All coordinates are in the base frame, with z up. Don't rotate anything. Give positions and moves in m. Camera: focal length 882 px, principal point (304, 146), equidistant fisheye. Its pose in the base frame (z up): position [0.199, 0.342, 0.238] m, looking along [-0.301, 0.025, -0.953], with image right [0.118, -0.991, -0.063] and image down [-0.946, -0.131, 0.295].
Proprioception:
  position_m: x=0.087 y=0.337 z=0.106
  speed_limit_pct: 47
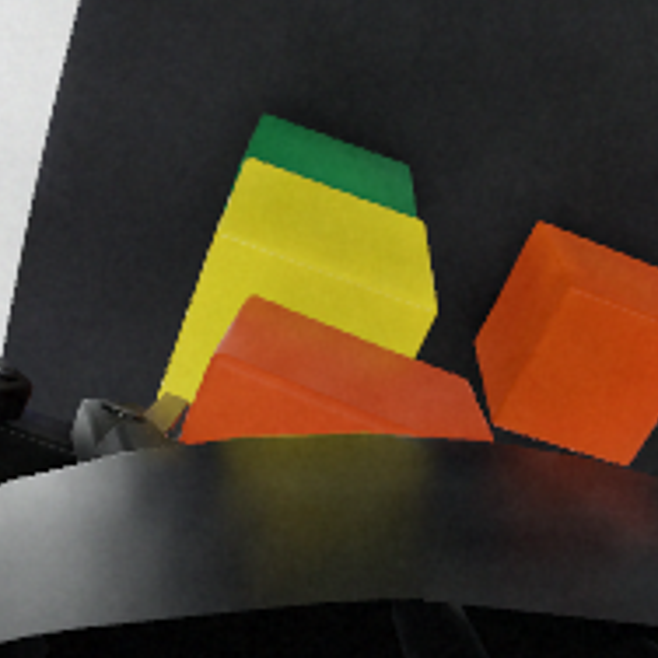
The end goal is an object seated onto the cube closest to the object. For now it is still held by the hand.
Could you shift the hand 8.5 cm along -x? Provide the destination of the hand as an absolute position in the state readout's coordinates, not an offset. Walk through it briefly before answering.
Now at x=0.087 y=0.337 z=0.106
Move by x=-0.085 y=0.000 z=0.000
x: 0.087 - 0.085 = 0.002
y: 0.337 + 0.000 = 0.337
z: 0.106 + 0.000 = 0.106
Answer: x=0.002 y=0.337 z=0.106
